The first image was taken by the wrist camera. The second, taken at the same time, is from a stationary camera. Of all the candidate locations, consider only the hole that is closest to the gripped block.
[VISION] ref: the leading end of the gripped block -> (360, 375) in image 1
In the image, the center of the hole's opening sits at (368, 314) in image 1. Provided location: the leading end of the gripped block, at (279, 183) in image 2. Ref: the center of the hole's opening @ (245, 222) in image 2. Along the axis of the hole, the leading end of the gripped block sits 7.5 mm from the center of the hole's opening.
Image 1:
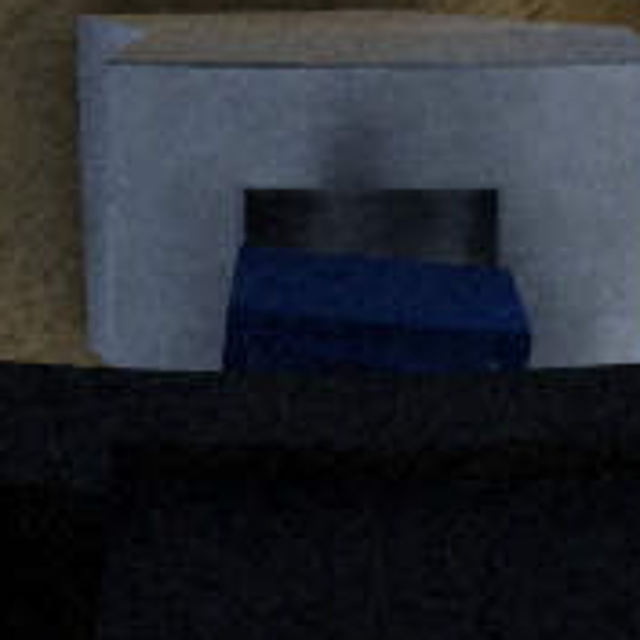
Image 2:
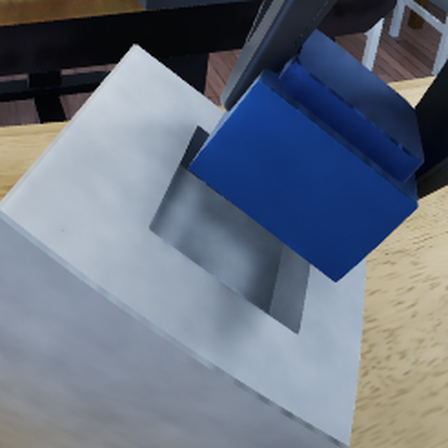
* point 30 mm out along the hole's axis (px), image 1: (359, 402)
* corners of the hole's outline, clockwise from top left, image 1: (233, 187), (503, 187), (499, 431), (238, 429)
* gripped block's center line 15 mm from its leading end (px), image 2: (331, 125)
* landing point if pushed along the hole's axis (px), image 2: (253, 206)
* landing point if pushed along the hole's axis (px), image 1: (362, 355)

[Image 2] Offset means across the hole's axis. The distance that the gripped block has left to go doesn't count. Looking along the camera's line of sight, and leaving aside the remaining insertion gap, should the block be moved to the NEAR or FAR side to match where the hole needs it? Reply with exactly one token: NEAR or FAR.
NEAR

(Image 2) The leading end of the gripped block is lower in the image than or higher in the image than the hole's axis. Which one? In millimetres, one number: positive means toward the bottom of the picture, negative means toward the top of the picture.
-1

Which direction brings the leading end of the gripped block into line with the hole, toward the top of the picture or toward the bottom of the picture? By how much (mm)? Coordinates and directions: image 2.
1 mm down

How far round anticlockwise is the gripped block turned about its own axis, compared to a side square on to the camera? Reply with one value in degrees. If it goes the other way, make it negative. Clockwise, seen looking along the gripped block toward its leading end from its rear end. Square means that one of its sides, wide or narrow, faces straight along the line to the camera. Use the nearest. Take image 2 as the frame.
12

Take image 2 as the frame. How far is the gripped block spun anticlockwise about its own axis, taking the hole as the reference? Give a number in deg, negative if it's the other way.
-7

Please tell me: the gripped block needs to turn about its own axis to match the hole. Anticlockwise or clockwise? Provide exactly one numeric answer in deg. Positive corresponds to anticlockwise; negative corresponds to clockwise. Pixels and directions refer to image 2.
7

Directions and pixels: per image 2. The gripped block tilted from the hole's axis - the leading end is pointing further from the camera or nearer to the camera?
nearer

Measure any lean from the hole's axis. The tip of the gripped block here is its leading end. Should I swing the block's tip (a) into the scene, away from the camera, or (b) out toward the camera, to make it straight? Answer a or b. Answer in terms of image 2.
a

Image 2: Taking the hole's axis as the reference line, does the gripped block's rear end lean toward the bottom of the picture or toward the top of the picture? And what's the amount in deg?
5 deg up

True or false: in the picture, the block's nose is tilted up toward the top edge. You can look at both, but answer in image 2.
False

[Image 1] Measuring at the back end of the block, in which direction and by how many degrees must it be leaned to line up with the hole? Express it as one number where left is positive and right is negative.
+4°
